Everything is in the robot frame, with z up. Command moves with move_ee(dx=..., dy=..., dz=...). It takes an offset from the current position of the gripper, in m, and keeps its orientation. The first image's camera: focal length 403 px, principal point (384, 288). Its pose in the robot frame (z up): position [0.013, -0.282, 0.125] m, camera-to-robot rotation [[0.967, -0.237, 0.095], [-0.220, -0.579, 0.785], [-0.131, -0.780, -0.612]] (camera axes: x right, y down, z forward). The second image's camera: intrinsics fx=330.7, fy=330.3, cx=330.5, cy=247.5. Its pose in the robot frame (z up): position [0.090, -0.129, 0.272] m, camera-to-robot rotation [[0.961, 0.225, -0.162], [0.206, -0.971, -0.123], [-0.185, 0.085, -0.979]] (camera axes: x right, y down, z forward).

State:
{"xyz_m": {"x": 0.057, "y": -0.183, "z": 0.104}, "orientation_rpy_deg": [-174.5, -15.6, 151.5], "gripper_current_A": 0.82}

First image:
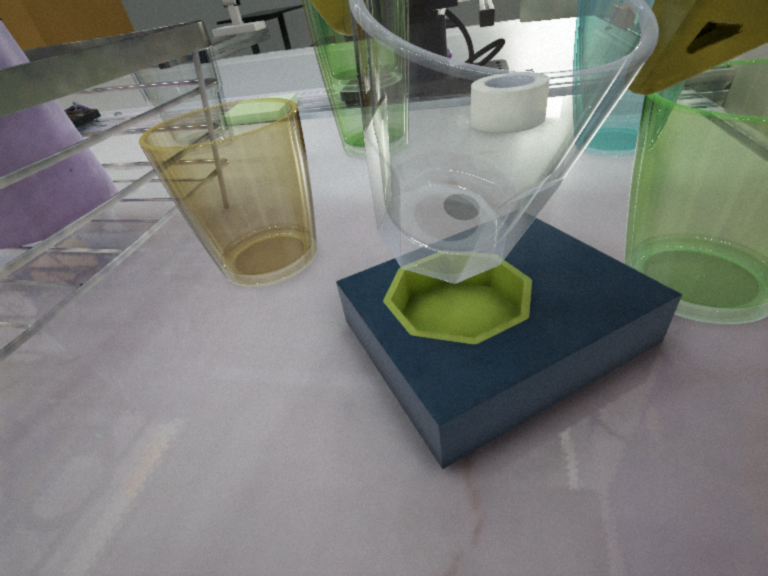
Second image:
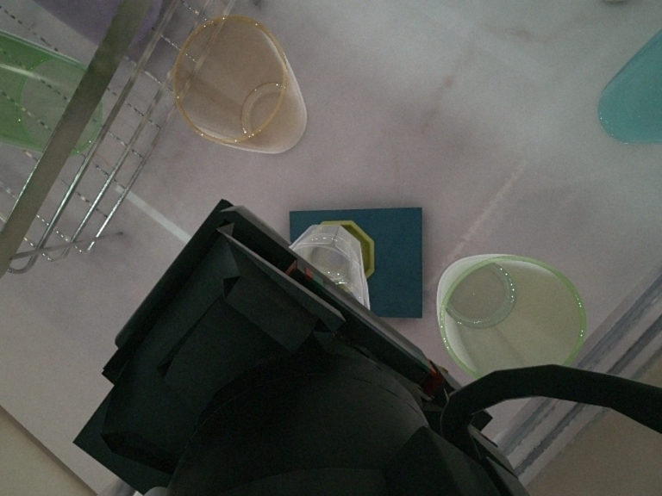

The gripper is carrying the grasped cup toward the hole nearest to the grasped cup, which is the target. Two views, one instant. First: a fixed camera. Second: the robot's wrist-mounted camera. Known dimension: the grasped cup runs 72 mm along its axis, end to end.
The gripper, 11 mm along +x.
move_ee(dx=0.011, dy=0.000, dz=0.000)
